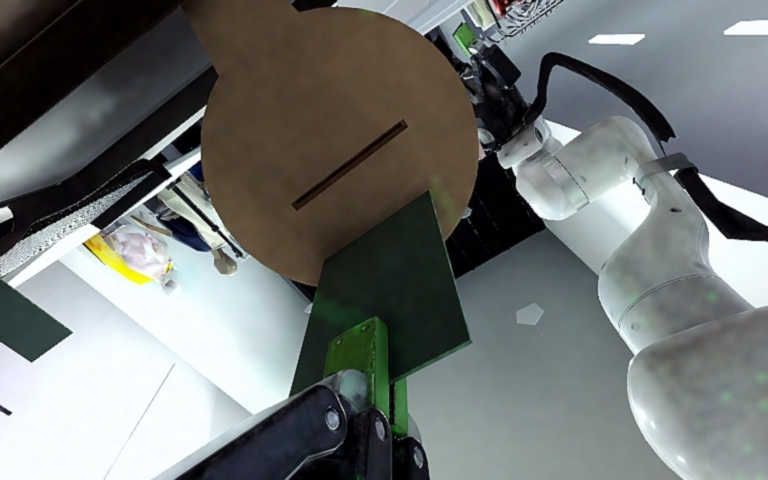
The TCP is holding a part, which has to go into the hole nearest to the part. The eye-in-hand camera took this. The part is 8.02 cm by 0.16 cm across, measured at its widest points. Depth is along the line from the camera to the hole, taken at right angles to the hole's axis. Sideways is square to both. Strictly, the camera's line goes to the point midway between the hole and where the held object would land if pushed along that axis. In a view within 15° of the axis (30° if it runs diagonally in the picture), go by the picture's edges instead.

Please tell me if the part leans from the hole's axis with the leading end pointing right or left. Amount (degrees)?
Right, 13°

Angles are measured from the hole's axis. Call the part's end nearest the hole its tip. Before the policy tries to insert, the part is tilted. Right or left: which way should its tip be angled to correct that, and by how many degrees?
Left, 13 degrees

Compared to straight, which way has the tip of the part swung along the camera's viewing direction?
Toward the camera

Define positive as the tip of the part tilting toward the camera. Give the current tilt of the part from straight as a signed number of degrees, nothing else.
3

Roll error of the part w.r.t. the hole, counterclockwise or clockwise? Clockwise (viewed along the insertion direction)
Counterclockwise

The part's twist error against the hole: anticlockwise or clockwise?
The twist error is anticlockwise.

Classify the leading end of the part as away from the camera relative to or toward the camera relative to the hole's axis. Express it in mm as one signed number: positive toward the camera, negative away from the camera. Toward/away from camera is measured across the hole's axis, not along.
-37.9

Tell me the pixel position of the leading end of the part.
(374, 227)

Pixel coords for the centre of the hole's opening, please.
(349, 165)

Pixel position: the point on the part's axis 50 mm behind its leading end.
(372, 274)

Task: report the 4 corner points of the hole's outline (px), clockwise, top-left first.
(290, 204), (403, 118), (408, 126), (296, 211)

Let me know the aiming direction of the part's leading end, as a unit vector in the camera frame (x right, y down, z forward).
[0.00, -0.49, 0.87]

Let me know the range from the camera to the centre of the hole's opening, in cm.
23.1 cm

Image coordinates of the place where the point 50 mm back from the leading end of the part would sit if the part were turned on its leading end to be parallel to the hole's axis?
(390, 259)

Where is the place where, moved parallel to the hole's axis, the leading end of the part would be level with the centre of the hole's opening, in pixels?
(371, 221)
